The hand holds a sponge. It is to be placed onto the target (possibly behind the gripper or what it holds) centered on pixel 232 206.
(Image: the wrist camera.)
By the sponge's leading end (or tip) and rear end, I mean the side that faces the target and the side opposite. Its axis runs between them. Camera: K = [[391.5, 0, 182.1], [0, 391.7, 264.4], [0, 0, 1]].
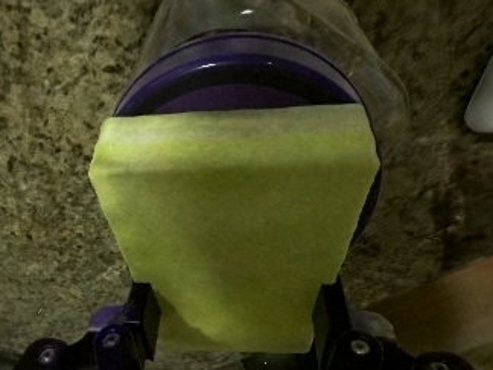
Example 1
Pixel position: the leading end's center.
(232, 242)

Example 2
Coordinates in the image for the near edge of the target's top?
(238, 60)

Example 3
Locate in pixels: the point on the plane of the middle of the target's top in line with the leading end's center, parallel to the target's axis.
(233, 209)

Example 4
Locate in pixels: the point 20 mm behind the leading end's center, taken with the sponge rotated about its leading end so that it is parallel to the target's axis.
(230, 281)

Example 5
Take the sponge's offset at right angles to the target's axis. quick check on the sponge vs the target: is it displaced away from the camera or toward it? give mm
away from the camera, 1.4 mm

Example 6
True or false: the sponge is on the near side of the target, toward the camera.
False

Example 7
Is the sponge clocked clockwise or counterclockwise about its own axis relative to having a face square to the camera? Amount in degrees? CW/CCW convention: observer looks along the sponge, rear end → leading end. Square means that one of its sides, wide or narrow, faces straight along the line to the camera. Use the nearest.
Counterclockwise, 2°

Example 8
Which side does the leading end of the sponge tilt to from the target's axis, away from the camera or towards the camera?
Towards

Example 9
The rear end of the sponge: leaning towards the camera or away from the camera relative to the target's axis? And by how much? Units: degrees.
Away, 11°
